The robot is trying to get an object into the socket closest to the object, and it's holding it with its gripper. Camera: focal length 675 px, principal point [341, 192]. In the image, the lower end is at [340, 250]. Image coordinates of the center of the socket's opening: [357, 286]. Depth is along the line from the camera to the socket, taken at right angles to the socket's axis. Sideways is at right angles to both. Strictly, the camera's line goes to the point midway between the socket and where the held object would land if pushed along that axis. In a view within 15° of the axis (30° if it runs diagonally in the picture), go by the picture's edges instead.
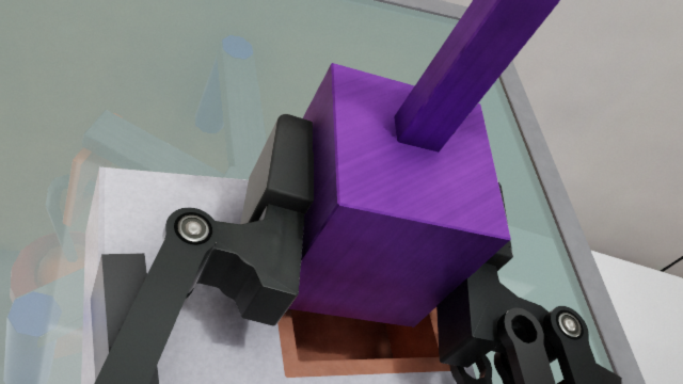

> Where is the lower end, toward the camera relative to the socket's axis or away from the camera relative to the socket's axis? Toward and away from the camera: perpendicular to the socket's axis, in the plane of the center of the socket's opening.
away
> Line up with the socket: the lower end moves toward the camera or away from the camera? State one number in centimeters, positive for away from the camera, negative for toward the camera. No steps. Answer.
-0.20
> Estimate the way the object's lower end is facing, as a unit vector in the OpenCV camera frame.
[-0.38, 0.56, 0.73]
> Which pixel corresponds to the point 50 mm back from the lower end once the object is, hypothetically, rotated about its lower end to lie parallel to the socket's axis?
[471, 83]
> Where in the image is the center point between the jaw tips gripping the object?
[375, 187]
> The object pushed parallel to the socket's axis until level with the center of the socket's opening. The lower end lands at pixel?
[335, 257]
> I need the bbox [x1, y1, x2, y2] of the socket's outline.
[277, 218, 440, 361]
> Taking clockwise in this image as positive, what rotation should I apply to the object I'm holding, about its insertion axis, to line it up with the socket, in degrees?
-8.6°
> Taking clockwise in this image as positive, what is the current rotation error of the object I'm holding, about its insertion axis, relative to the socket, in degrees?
+8.6°
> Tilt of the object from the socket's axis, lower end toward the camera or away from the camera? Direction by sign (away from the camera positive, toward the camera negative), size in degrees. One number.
0.0
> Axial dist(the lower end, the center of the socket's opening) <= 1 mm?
no
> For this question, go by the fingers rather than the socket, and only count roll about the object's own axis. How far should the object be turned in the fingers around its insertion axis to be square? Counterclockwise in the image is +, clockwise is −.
-4.9°
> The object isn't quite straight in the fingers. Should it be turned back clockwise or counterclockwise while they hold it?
It should be turned back clockwise, 4.9 degrees.
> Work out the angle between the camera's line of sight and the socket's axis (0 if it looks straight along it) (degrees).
37.2°
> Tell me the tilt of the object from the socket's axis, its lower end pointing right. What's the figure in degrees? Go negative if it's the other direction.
0.5
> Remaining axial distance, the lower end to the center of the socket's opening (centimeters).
0.31 cm
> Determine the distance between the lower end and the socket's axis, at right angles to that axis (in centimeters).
0.76 cm
